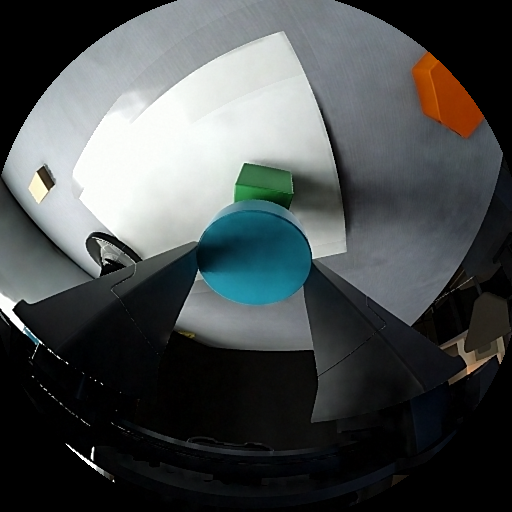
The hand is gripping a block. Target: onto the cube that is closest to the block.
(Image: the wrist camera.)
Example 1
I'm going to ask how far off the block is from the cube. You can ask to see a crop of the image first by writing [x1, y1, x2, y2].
[190, 170, 340, 320]
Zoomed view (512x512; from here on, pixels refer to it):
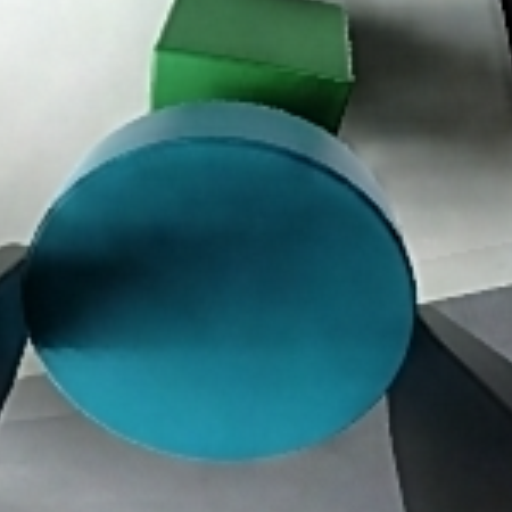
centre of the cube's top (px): (239, 143)
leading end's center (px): (222, 270)
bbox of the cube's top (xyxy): [141, 46, 357, 225]
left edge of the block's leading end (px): (49, 248)
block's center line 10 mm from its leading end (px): (218, 311)
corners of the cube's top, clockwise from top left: (150, 46), (357, 82), (311, 225), (141, 197)
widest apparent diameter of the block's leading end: 350 px
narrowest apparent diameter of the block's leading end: 297 px
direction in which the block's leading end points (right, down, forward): [0.05, -0.57, 0.82]
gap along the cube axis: 12 mm
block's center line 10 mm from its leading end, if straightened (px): (214, 326)
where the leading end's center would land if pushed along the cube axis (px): (230, 212)
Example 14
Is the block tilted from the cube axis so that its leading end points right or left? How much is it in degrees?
1° left
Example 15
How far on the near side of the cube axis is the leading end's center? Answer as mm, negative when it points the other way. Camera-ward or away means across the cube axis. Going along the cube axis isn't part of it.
-14
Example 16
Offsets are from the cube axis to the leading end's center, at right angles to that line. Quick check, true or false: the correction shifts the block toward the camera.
True
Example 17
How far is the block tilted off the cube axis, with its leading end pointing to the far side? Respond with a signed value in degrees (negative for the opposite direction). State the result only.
17
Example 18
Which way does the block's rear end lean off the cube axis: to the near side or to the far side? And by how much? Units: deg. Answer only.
17° to the near side
